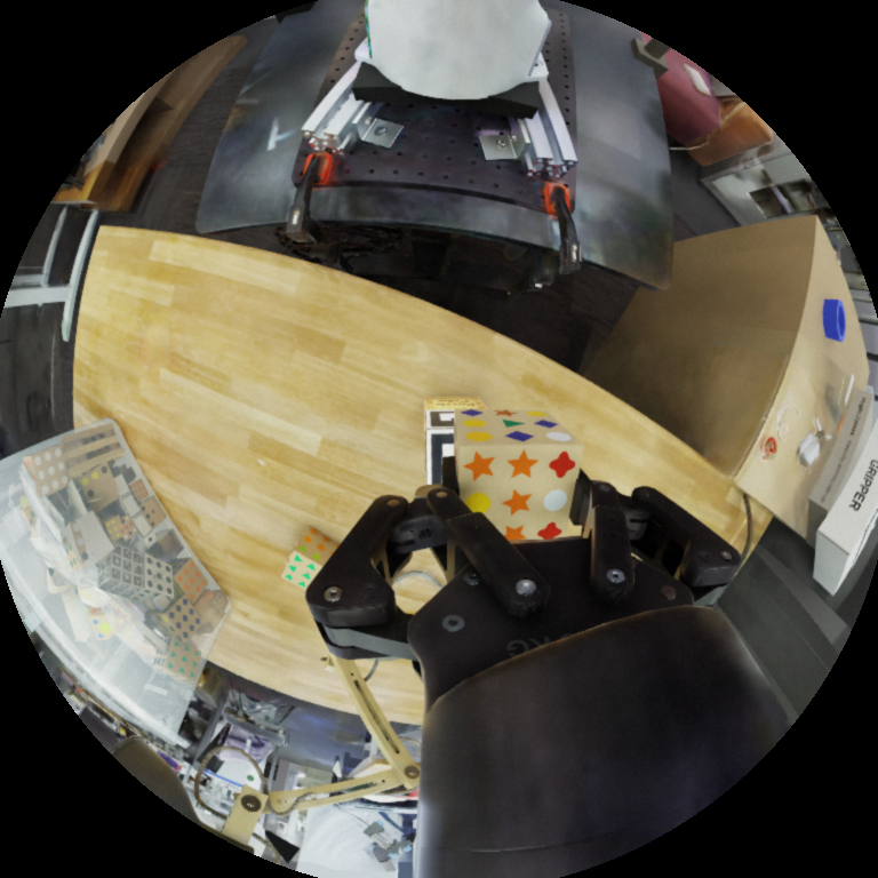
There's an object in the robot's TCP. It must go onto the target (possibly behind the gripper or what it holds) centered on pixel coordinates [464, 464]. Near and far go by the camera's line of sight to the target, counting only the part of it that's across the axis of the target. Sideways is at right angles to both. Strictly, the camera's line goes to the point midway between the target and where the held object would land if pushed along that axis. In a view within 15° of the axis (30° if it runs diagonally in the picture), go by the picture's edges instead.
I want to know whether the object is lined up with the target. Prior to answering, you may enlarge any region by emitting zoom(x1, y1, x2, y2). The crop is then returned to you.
zoom(400, 350, 590, 540)
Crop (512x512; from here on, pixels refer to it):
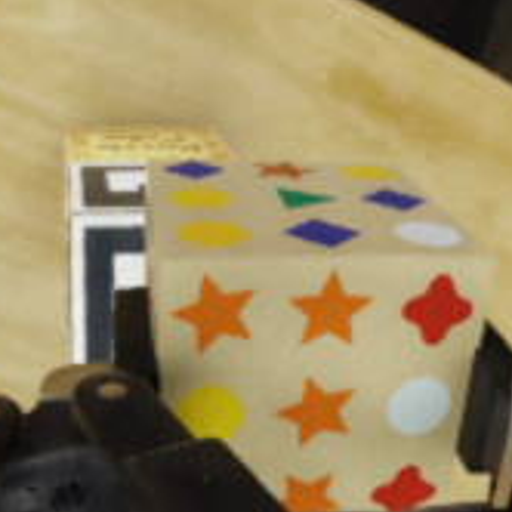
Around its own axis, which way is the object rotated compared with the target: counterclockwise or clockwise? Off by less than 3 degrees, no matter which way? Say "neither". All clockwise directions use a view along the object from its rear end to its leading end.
neither
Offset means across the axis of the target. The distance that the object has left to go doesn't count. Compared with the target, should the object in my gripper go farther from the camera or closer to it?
It should go farther from the camera.
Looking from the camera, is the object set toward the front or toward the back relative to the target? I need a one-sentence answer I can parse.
It is set toward the front.
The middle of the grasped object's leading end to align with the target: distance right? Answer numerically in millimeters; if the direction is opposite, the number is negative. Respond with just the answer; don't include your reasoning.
-24.5
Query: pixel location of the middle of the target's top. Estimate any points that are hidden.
(172, 309)
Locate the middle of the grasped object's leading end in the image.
(267, 280)
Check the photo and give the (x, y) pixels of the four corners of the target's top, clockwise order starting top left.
(68, 212), (279, 209), (265, 395), (71, 401)
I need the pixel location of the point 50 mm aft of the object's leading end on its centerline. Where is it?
(309, 390)
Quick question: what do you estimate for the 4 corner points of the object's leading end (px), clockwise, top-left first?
(146, 158), (398, 162), (369, 385), (142, 387)
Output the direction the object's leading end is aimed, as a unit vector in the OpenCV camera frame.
[0.02, -0.35, 0.94]
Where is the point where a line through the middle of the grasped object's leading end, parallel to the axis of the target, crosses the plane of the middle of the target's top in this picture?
(240, 236)
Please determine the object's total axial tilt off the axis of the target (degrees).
4 degrees
